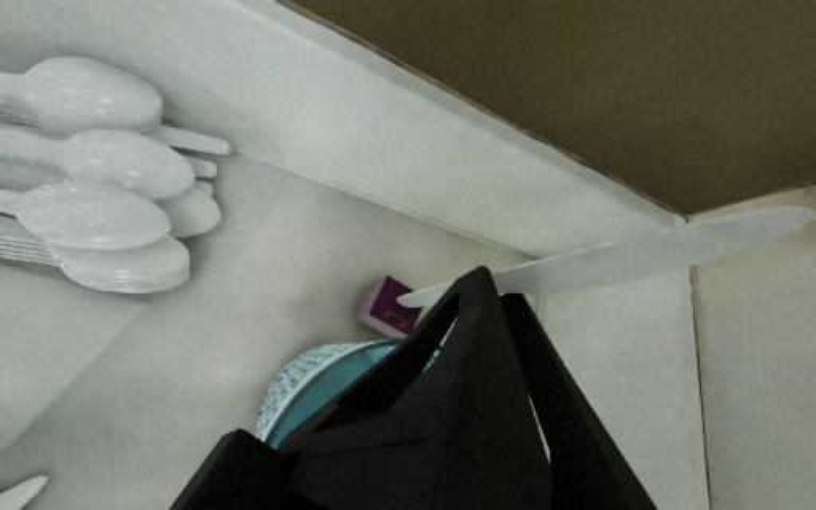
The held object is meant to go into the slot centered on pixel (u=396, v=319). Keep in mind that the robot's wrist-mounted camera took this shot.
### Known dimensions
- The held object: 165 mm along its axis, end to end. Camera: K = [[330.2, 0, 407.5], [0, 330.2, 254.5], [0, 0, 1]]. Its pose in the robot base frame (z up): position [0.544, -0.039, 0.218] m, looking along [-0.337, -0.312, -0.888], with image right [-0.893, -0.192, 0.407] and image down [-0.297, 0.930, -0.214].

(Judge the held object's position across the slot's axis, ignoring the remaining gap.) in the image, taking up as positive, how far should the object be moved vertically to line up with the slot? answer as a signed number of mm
-9 mm
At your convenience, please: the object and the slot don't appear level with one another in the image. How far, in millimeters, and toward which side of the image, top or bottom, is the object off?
Toward the top, 9 mm
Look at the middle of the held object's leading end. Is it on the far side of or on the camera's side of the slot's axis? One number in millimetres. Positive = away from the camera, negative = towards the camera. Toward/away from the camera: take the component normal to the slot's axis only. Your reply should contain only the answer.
5
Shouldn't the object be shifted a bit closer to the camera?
Yes
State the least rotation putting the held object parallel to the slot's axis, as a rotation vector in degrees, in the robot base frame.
[1, 0, 0]
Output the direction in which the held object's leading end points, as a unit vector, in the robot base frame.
[0.00, -0.01, -1.00]
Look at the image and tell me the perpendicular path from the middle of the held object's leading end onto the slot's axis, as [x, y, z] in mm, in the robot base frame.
[1.2, 10.4, 0.0]
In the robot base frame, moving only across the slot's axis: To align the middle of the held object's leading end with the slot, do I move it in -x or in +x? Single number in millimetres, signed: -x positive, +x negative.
-1
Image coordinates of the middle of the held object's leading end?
[401, 302]
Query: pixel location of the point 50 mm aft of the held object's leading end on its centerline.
[443, 295]
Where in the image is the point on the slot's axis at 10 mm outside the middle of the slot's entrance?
[402, 319]
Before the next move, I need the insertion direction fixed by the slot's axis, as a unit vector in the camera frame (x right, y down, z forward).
[-0.41, 0.21, 0.89]
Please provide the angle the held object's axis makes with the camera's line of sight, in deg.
23 deg
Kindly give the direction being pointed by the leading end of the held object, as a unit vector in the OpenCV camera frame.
[-0.40, 0.20, 0.89]
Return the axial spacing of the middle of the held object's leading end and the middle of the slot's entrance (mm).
1 mm
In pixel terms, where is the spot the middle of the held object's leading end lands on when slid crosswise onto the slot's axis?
[396, 319]
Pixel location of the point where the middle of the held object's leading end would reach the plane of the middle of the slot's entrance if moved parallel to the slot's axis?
[401, 303]
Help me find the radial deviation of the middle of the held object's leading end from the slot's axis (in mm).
11 mm
